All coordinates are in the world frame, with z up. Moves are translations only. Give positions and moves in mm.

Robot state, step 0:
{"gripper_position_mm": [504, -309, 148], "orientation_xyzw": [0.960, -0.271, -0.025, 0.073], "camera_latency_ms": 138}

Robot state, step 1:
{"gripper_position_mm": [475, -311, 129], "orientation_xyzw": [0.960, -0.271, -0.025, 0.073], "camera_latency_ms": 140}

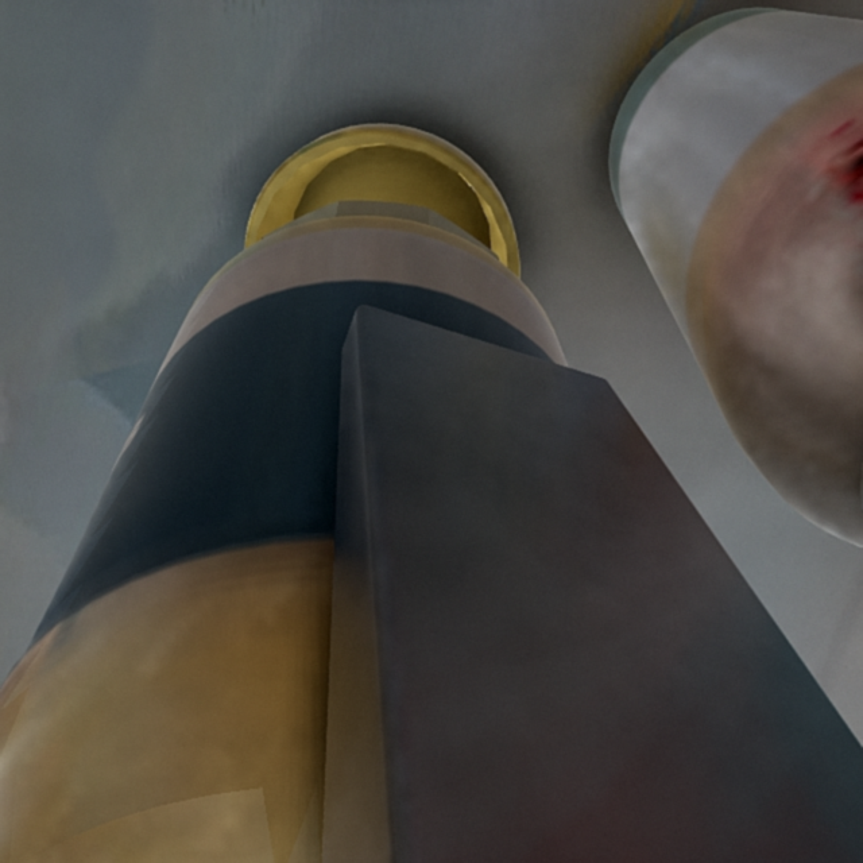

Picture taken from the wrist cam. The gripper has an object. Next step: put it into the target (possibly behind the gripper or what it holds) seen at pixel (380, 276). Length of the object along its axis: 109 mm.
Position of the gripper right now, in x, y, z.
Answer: [475, -311, 129]

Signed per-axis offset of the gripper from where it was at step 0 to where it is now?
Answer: [-29, -2, -19]
